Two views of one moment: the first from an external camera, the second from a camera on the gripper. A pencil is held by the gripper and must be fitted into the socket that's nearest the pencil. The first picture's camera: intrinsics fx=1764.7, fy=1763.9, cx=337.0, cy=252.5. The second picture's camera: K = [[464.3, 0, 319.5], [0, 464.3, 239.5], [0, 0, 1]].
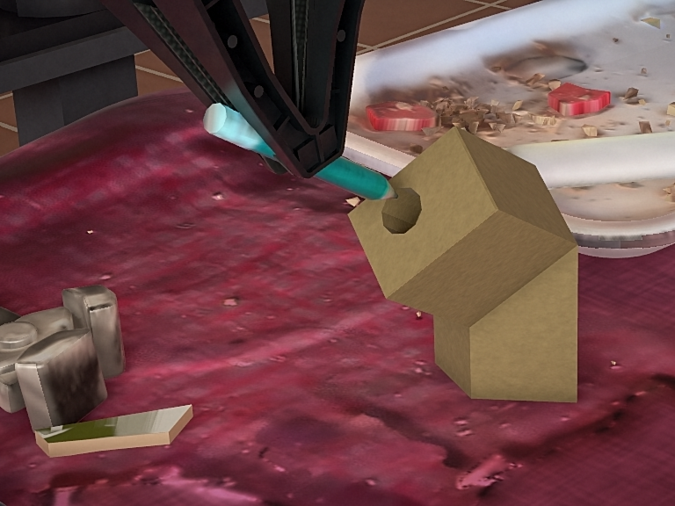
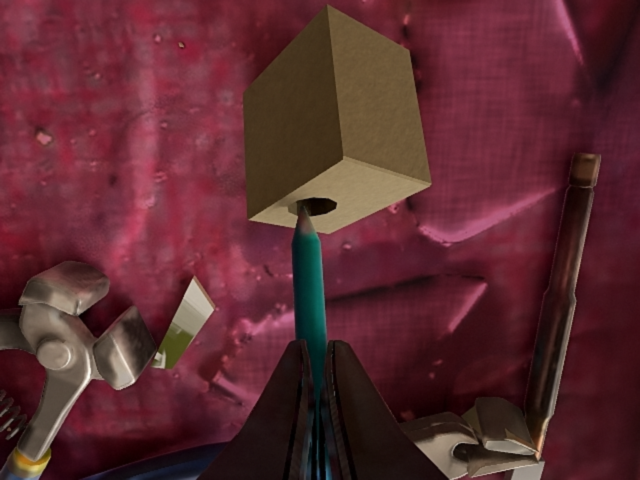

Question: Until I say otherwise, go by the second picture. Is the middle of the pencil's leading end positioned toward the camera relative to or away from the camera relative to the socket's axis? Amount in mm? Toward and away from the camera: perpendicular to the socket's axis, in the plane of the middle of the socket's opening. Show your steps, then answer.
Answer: The second picture: leading end at (302, 206), socket at (312, 207)
The first picture: leading end at (396, 196), socket at (401, 210)
Let g be the gap along the axis, d the offset away from the second picture's camera, and s the offset to the right in the second picture
s ≈ -2.3 mm
In the second picture it looks -0.4 mm out along the axis: 0.93 g + 0.37 d = -0.4
In the first picture it looks -2.8 mm across the axis (down is positive): 1.0 d - 0.06 s = -2.8
Solving: g = 0.7 mm, d = -2.9 mm
=> toward, 2.9 mm
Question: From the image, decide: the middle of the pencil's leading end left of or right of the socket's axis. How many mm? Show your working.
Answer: Leading end at (302, 206), socket at (312, 207)
Gap along the axis ≈ 0.8 mm
Pushed straight in, it lands at (302, 203)
Its miss has a component of 9.7 px left
Scale that way ≈ 4.17 px/mm
Offset = 9.7 / 4.17 = 2.3 mm
=> left, 2.3 mm
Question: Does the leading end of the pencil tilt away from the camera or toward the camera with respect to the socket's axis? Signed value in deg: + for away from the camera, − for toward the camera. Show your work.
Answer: If it were straight, the pencil would be seen about 68° from end-on
It's seen about 68° from end-on
Its rear end leans 68 - 68 = 0°
=> 0
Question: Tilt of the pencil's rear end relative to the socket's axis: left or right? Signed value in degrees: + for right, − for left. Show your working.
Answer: Leading end at (302, 206)
30 mm back along its center line: (309, 334)
If it were straight, that would be at (312, 334)
The difference has a component of 2.9 px left
At about 4.62 px/mm, that's 2.9 / 4.62 = 0.6 mm
Its rear end leans asin(0.6 / 30) = 1° that way, so its leading end points right
=> -1
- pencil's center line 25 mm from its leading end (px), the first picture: (333, 169)
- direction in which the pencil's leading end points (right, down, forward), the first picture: [0.63, 0.24, 0.74]
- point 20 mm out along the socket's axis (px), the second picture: (319, 288)
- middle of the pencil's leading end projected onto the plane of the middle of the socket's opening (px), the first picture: (398, 197)
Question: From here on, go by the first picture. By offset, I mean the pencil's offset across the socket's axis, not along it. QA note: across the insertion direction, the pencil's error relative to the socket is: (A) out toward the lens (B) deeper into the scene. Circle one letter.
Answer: B
